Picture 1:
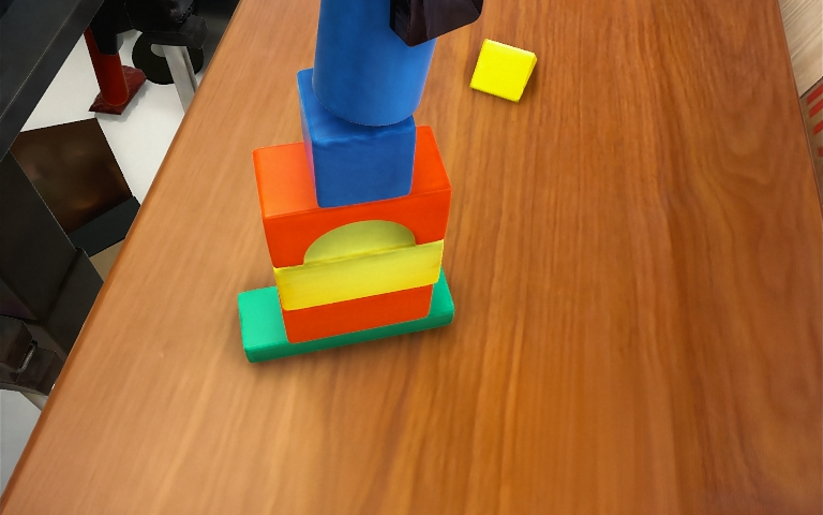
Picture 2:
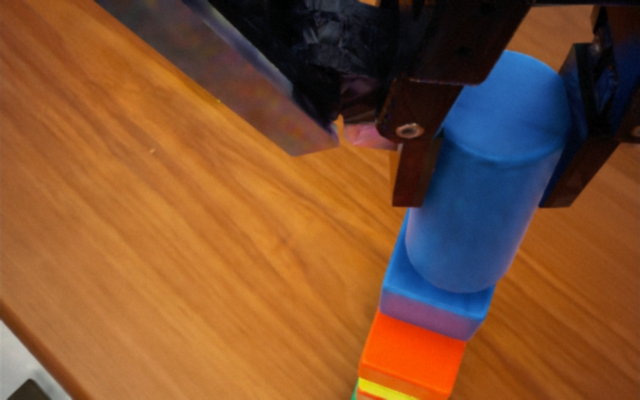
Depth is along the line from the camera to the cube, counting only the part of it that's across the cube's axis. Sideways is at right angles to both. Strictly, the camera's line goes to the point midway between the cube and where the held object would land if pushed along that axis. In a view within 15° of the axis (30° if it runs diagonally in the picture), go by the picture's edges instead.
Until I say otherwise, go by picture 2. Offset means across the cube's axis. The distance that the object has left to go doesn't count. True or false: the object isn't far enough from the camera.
False

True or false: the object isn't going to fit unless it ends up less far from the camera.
True

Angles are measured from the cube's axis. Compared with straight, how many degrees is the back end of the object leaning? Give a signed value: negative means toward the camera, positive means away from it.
+8.6°

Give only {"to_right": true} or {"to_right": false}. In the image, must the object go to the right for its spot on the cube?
{"to_right": false}

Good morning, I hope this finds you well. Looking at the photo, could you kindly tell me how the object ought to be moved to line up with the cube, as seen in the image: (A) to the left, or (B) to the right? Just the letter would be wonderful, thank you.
A

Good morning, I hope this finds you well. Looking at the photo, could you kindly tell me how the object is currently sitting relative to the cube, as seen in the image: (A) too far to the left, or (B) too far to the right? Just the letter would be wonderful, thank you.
B
